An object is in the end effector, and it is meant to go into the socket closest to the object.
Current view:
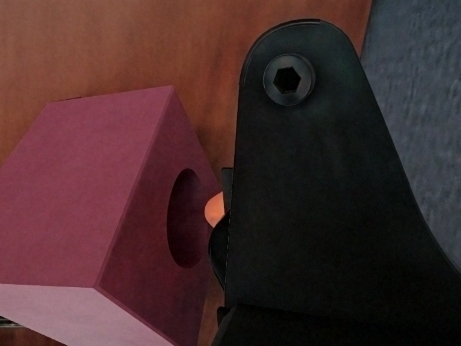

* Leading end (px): [206, 210]
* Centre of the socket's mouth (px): [190, 219]
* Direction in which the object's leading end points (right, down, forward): [-0.93, -0.03, 0.38]
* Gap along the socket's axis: 7 mm
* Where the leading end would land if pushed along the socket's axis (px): [188, 211]

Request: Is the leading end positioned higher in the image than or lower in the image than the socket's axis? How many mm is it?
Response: Higher, 3 mm

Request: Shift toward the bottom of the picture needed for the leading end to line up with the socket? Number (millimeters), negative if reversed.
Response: 3

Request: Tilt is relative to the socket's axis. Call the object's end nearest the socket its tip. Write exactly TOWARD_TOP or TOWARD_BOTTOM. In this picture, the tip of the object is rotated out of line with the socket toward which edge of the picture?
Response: TOWARD_TOP

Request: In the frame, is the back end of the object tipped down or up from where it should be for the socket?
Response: down

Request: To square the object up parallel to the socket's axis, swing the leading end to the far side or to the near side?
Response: Near side
